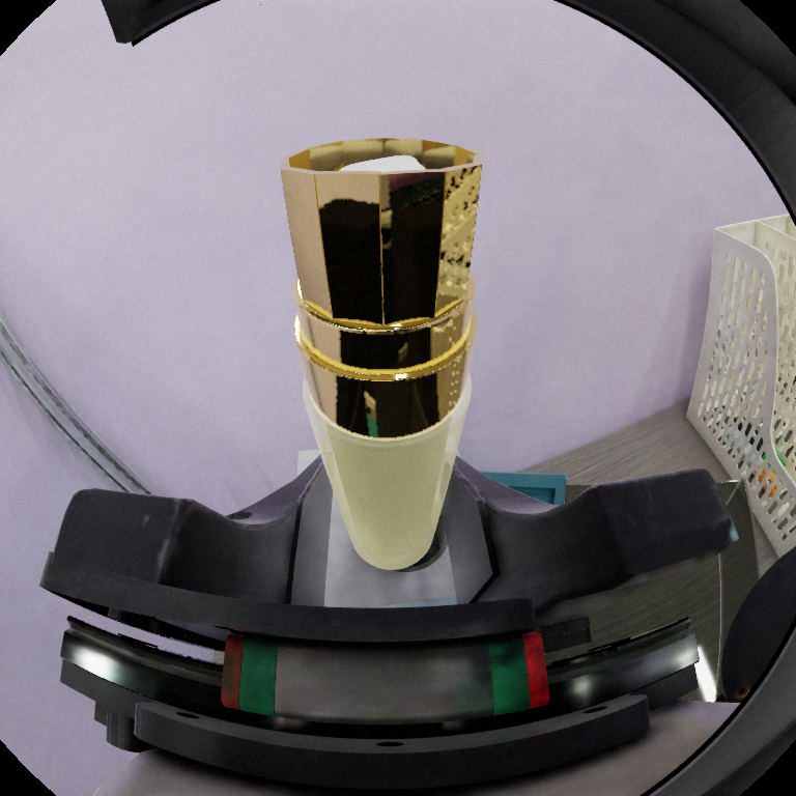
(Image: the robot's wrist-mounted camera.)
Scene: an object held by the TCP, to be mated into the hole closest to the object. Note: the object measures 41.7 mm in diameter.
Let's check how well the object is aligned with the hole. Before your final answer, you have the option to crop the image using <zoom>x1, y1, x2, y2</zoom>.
<zoom>230, 290, 600, 660</zoom>
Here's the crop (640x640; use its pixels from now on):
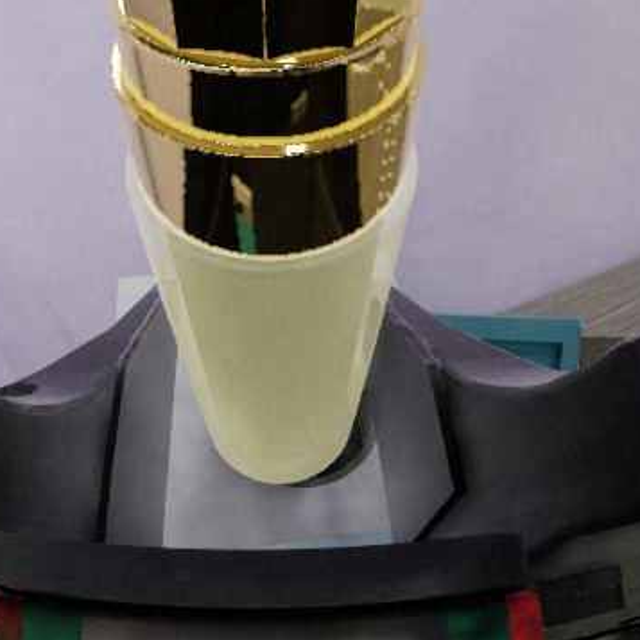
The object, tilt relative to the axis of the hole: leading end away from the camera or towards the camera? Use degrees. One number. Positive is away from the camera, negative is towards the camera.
1
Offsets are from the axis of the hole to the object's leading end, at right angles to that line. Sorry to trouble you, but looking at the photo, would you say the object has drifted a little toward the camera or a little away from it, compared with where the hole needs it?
toward
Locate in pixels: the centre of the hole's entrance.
(303, 413)
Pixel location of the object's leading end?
(279, 416)
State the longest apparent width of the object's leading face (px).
142 px
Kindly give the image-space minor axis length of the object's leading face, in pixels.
131 px
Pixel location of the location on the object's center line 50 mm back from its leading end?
(277, 343)
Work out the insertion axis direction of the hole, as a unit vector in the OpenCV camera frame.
[0.01, 0.65, 0.76]
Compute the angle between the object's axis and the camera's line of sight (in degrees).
19°
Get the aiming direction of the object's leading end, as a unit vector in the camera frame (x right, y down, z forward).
[0.00, 0.65, 0.76]
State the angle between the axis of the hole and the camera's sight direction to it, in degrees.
20°
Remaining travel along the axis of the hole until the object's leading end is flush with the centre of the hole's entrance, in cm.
0.91 cm
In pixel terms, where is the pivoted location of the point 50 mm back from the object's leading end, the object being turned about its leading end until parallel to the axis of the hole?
(274, 340)
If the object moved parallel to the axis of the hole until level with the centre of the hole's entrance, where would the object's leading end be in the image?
(280, 426)
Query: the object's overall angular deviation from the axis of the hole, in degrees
1°
